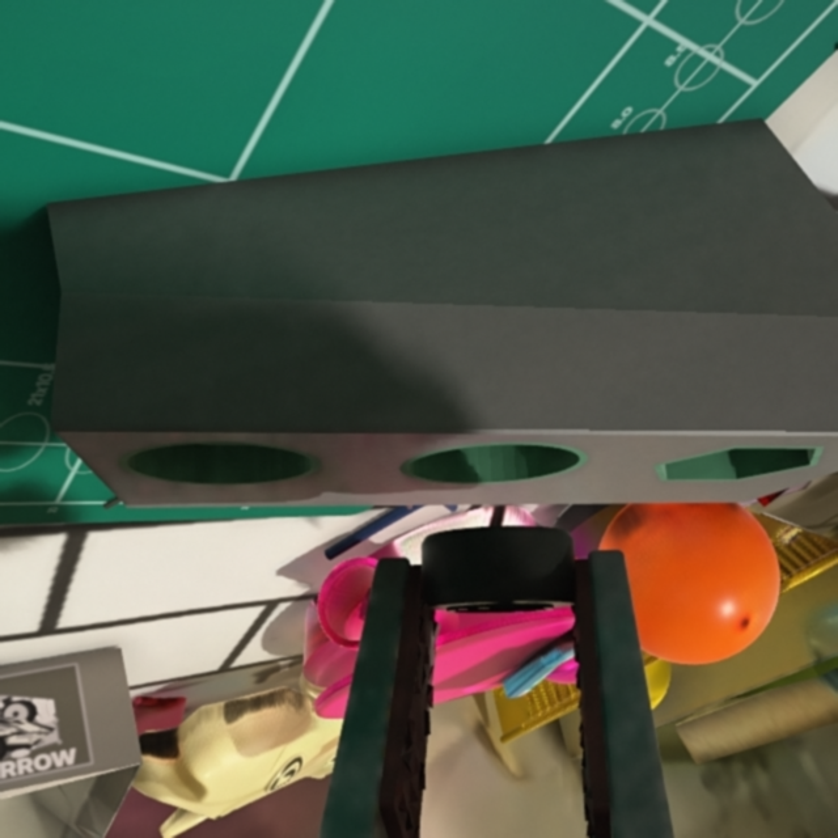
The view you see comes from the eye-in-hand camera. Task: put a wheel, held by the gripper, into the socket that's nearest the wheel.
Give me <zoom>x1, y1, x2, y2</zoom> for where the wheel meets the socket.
<zoom>320, 370, 610, 660</zoom>
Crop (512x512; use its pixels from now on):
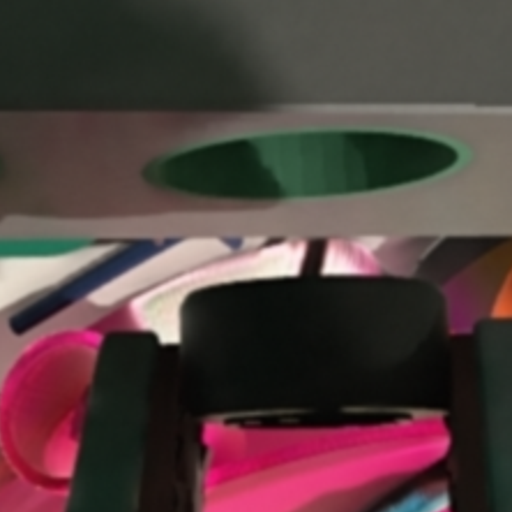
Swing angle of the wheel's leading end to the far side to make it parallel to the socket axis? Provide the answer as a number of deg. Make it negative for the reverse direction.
0
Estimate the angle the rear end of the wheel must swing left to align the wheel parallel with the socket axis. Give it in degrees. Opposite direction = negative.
-1
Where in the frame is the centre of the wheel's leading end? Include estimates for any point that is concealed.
(311, 293)
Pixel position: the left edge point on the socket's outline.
(155, 176)
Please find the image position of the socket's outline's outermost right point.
(458, 159)
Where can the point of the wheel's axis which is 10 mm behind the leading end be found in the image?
(317, 405)
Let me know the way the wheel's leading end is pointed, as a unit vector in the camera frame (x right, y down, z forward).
[-0.02, -0.96, 0.27]
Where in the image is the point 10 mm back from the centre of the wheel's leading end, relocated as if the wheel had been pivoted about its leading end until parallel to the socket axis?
(318, 405)
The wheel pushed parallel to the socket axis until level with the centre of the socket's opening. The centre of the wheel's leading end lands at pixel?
(303, 160)
